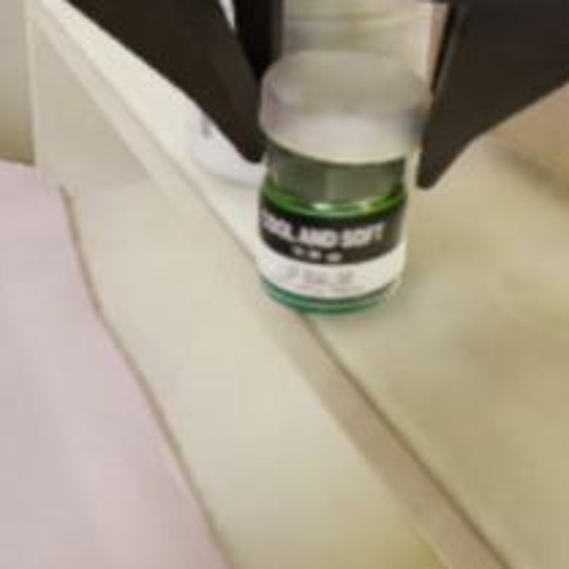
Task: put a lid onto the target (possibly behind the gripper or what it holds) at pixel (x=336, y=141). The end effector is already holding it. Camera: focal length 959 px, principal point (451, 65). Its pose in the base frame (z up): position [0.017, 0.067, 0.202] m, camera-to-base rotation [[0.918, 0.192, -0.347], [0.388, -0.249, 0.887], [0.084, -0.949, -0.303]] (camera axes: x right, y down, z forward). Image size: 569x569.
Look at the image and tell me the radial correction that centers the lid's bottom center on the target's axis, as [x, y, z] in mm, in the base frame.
[-1.8, 0.5, 0.0]
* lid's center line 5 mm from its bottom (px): (346, 100)
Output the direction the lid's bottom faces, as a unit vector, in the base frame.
[-0.08, 0.05, -1.00]
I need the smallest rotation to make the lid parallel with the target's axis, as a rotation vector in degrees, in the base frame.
[-3, -5, 0]
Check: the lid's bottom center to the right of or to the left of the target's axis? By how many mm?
right, 1.3 mm
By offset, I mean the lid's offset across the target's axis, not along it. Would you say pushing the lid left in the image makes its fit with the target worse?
No
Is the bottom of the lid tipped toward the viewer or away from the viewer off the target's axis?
away
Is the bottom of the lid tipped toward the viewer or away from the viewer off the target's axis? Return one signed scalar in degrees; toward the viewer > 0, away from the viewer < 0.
-5
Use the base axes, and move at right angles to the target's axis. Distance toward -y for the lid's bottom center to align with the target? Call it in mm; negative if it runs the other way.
-0.5
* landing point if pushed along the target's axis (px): (343, 144)
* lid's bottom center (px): (344, 124)
